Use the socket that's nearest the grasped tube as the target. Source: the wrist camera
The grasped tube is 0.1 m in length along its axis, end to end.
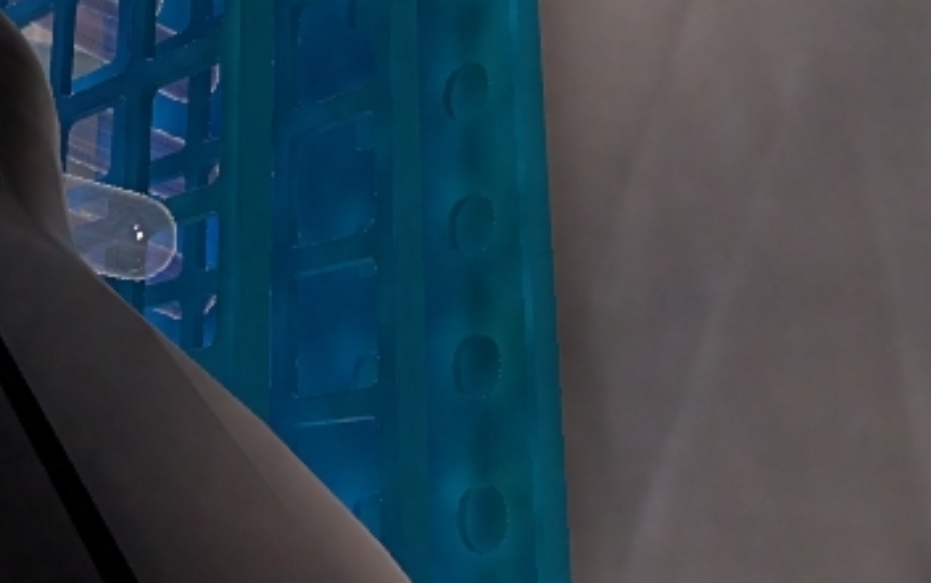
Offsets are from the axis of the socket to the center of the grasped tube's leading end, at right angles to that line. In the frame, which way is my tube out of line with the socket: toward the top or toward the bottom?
top
